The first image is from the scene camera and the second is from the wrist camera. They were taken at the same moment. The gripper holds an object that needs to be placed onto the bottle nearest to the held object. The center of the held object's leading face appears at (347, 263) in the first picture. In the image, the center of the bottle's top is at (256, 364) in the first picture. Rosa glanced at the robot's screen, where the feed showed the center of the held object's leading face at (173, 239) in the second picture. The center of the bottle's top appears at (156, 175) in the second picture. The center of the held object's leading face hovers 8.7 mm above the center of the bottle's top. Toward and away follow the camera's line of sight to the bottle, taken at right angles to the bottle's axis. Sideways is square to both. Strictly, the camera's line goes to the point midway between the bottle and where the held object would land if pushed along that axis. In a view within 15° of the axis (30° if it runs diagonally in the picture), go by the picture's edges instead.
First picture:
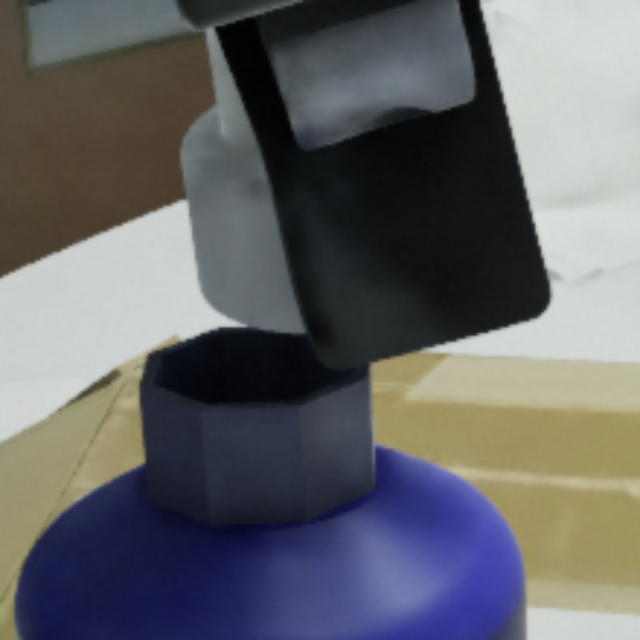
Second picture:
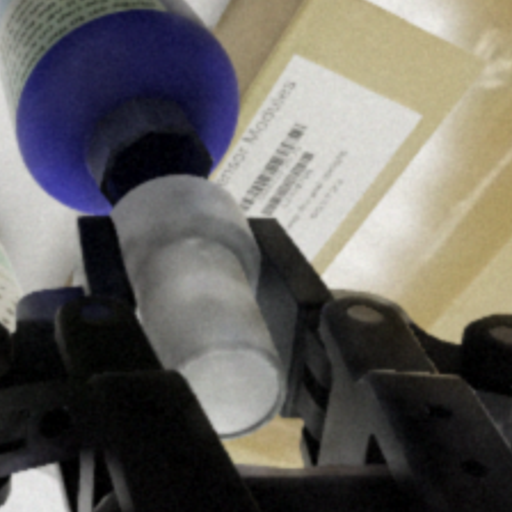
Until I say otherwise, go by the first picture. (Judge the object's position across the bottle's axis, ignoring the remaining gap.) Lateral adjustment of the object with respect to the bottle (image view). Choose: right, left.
Left
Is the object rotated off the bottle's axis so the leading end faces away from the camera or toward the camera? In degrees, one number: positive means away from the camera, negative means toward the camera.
8
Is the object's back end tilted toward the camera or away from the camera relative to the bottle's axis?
Toward
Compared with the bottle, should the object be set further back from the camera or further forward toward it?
Further forward
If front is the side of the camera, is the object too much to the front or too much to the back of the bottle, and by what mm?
Too much to the back, 3 mm.
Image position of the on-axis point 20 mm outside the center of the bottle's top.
(242, 167)
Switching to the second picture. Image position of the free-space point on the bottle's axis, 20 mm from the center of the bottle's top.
(187, 234)
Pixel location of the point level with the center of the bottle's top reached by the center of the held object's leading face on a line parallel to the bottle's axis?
(161, 214)
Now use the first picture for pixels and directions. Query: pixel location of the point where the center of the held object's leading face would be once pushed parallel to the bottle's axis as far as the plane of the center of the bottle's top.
(351, 346)
